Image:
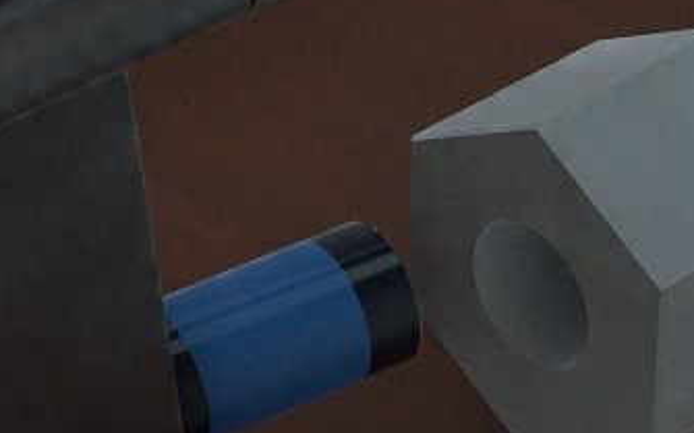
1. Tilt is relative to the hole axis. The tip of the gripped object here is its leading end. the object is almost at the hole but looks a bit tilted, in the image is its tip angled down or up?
its tip is angled down.

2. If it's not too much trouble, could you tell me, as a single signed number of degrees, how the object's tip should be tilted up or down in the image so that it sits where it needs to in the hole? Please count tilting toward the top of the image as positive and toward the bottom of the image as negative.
+6°

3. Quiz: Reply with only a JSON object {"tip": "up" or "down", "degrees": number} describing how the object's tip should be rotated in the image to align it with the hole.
{"tip": "up", "degrees": 6}

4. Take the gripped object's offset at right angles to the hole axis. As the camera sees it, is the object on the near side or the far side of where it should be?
the far side

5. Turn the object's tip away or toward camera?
away

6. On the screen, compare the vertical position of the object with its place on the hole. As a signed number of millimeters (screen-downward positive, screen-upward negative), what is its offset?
-7.0 mm
